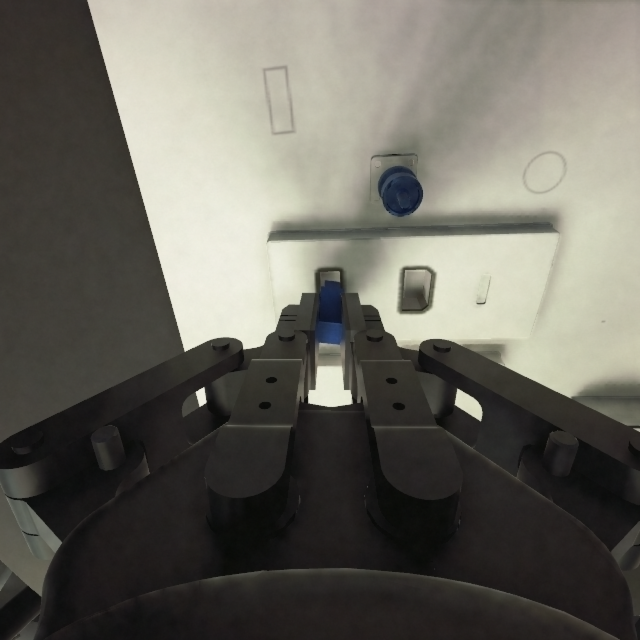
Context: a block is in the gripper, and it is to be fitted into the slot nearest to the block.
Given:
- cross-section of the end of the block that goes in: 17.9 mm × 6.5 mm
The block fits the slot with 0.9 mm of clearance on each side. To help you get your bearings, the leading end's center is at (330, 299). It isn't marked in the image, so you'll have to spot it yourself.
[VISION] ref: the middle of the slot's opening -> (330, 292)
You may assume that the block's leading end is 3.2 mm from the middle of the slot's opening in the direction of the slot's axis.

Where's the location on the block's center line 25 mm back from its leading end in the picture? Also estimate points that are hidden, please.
(330, 331)
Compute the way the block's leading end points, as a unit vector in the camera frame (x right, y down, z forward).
[0.03, -0.53, 0.85]
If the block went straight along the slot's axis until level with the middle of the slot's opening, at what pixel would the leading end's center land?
(330, 295)
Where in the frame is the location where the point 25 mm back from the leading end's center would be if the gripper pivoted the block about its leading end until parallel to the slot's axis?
(330, 332)
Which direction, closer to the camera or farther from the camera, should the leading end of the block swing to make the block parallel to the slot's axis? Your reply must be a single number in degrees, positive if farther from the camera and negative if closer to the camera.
-1
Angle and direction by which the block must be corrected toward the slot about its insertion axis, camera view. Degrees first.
6° counterclockwise
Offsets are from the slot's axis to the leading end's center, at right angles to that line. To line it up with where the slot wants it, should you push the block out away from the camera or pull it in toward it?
Pull in
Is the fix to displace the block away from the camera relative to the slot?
No
